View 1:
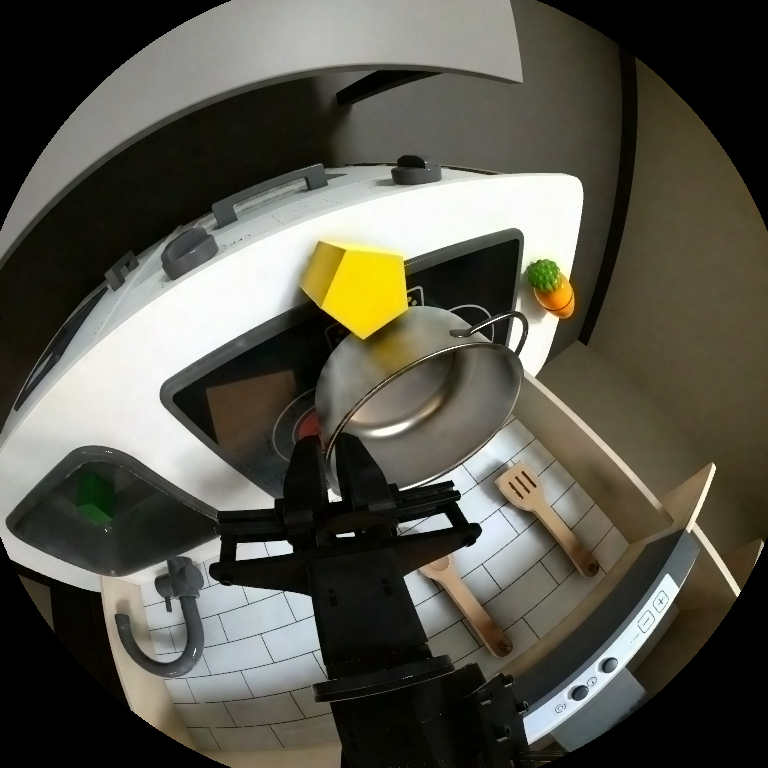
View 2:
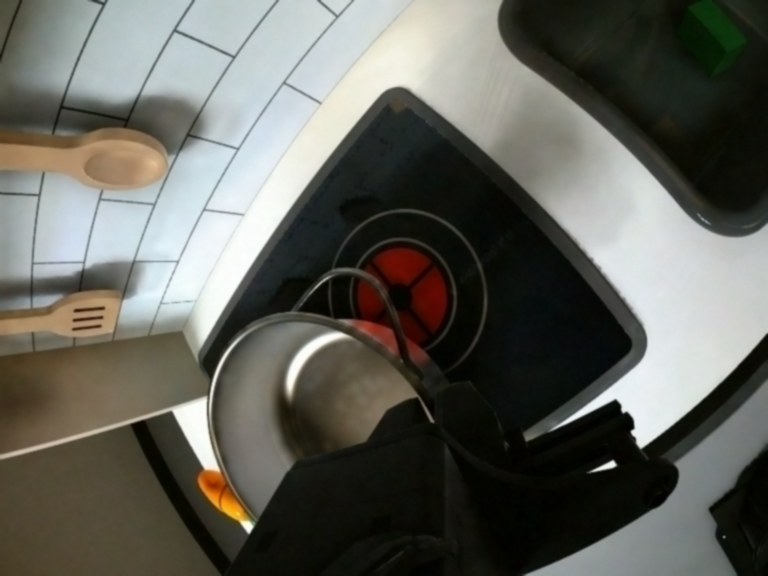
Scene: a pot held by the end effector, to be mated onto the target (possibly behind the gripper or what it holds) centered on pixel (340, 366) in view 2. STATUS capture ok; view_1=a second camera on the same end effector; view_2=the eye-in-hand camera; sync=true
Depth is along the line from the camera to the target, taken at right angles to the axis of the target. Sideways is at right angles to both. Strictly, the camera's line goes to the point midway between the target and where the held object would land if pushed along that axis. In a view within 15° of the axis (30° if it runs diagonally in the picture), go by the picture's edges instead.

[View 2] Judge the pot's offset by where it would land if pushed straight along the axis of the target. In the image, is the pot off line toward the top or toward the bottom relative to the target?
Toward the bottom
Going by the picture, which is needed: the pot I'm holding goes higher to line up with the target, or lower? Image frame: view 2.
higher
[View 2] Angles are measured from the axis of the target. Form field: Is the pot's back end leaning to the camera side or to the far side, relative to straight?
The back end leans 7° to the camera side.
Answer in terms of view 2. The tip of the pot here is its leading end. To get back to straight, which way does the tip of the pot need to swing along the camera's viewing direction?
Toward the camera
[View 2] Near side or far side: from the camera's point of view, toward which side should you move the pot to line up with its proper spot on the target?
Far side
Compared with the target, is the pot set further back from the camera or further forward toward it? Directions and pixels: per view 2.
Further forward
